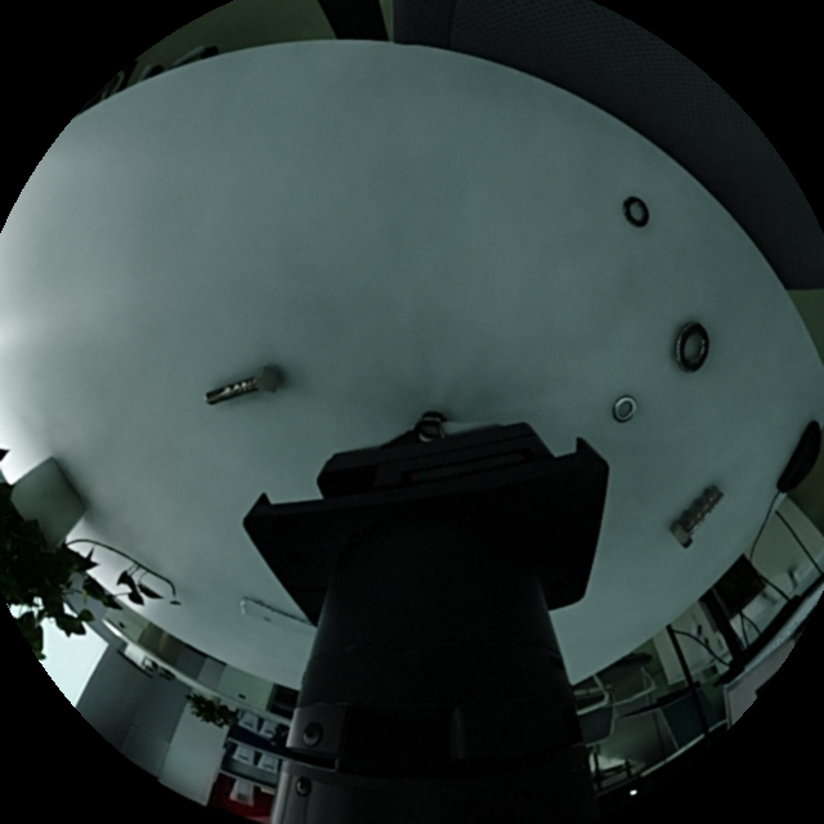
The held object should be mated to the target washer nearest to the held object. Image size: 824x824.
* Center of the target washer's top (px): [432, 426]
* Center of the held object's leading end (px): [428, 433]
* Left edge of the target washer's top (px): [416, 425]
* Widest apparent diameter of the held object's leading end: 35 px
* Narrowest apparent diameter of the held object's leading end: 30 px
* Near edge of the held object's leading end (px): [429, 417]
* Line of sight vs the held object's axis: 28.3 degrees
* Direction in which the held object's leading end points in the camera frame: [0.02, -0.41, 0.91]
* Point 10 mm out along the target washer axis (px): [432, 434]
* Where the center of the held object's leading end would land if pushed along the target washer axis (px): [429, 421]

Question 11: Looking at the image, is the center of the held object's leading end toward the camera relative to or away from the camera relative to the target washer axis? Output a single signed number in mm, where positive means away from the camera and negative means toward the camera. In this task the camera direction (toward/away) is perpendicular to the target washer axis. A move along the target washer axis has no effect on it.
-3.1

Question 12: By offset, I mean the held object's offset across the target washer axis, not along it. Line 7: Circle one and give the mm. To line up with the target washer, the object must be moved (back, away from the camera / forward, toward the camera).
Back, away from the camera, 3.1 mm

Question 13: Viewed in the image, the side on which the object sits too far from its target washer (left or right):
Left

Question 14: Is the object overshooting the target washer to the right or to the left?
left
